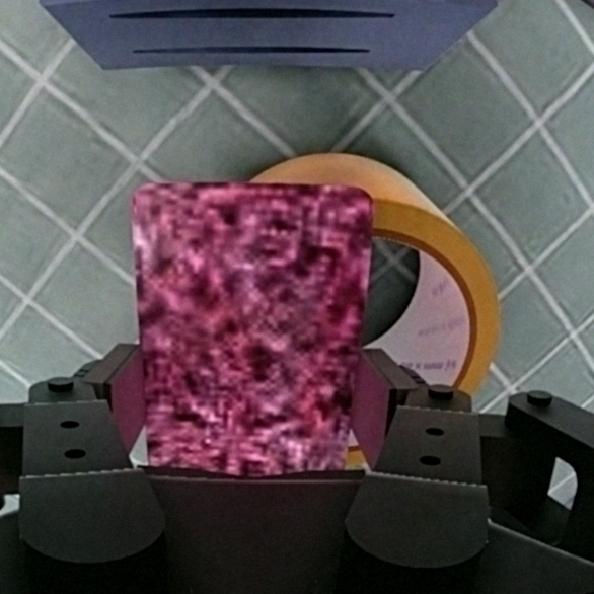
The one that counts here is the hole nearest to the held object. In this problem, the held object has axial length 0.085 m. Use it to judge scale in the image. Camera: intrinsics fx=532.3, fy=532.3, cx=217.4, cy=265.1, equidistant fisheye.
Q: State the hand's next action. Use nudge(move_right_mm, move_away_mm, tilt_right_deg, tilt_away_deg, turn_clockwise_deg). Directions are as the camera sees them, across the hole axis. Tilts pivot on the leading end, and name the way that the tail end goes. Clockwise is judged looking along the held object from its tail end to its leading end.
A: nudge(-0.1, 2.6, 1, -13, 0)
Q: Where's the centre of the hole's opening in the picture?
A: (251, 49)
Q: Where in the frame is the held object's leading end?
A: (253, 183)
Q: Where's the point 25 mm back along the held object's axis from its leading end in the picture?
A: (251, 288)
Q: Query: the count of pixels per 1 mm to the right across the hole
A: 4.2
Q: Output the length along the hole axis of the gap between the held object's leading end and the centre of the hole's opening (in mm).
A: 32.4
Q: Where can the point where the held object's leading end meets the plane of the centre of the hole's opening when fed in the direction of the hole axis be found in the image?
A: (252, 46)
